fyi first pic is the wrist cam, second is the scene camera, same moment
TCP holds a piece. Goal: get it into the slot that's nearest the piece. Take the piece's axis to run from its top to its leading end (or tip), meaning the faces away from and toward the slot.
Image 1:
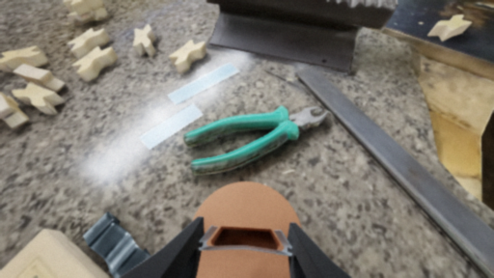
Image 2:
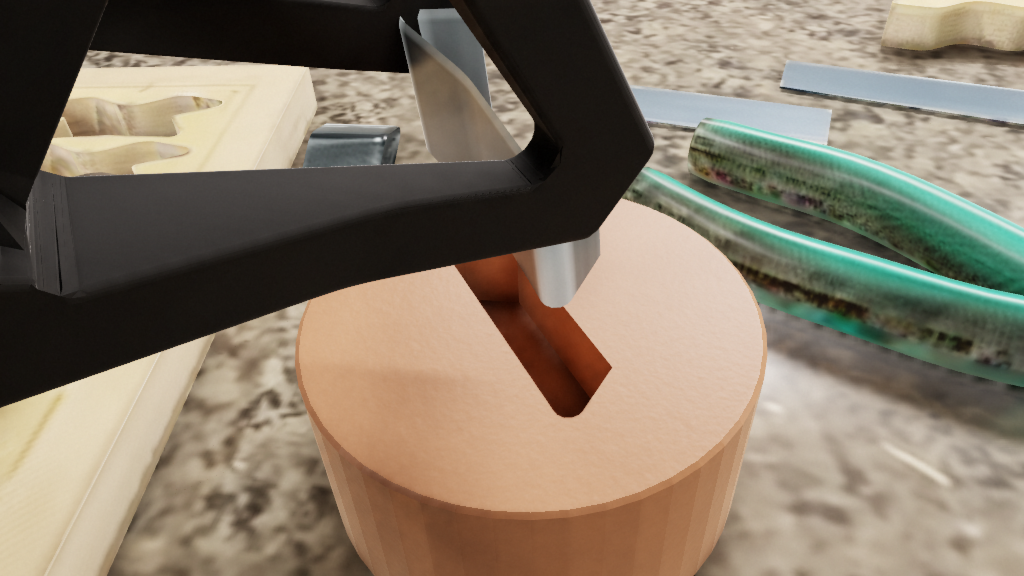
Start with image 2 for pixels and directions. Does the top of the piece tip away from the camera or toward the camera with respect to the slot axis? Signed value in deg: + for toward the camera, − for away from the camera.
4
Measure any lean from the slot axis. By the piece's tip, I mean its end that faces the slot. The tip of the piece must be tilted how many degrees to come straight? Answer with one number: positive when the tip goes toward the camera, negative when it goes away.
+4°
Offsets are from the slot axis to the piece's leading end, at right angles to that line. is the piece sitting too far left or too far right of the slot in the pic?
too far left
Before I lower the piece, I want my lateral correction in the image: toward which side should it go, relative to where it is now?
The right.
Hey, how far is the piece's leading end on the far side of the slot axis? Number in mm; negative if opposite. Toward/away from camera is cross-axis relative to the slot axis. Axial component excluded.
-1.5
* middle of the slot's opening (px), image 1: (245,237)
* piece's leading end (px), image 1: (245,238)
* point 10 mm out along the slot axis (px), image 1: (245,236)
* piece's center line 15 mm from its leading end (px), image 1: (245,239)
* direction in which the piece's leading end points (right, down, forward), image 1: [-0.01, 0.43, 0.90]
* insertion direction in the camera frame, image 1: [0.01, 0.51, 0.86]
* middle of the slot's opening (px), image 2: (528,314)
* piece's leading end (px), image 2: (511,204)
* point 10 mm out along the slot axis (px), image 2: (527,270)
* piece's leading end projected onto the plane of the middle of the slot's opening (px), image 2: (516,320)
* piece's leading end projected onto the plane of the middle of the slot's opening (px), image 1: (246,241)
